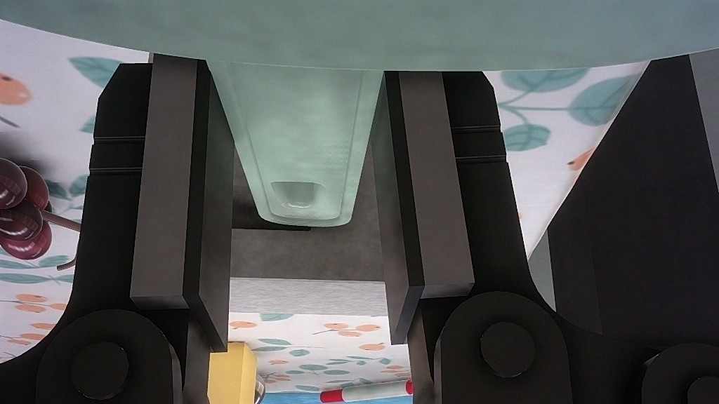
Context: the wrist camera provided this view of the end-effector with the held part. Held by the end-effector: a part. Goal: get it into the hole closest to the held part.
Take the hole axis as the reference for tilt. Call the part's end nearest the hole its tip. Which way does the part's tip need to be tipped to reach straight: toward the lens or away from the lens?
Toward the lens, by 8°.
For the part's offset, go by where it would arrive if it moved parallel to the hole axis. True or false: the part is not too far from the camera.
True
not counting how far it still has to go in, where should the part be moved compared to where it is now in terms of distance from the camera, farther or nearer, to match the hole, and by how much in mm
farther, 1.2 mm
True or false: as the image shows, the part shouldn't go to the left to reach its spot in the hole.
False
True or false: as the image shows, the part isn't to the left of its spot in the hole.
True
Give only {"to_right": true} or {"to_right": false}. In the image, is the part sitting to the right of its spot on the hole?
{"to_right": true}
